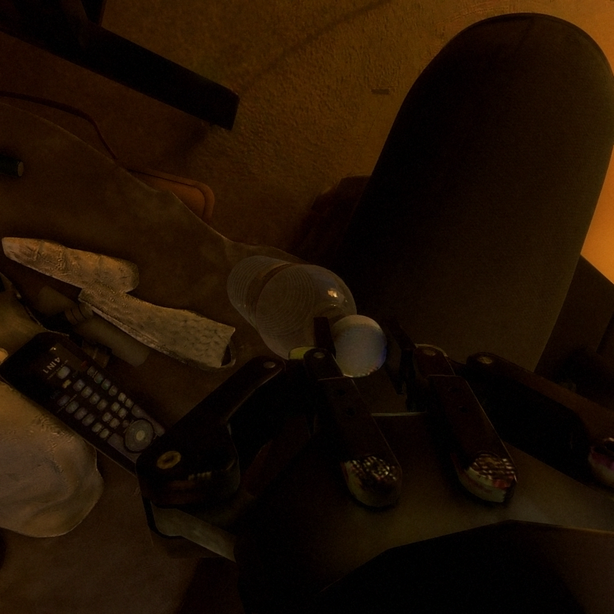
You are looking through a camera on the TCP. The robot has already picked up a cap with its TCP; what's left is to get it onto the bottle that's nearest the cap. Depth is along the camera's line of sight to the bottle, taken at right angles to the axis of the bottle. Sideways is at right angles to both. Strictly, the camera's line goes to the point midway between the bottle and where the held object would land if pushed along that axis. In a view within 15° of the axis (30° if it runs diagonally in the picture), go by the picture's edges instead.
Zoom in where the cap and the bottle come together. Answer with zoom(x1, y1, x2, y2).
zoom(280, 290, 390, 400)
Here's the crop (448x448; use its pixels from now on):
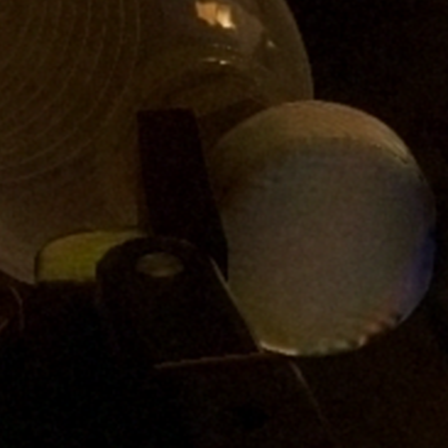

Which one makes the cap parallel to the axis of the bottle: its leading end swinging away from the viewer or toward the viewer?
Toward

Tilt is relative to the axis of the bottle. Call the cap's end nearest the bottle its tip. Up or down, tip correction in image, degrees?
Down 17°

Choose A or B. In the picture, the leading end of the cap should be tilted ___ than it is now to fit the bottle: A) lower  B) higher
A
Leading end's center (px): (304, 212)
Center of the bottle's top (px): (241, 174)
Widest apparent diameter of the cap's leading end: 242 px
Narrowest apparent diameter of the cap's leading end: 214 px
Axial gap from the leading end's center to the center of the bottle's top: 17.1 mm
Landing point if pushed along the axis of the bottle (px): (240, 175)
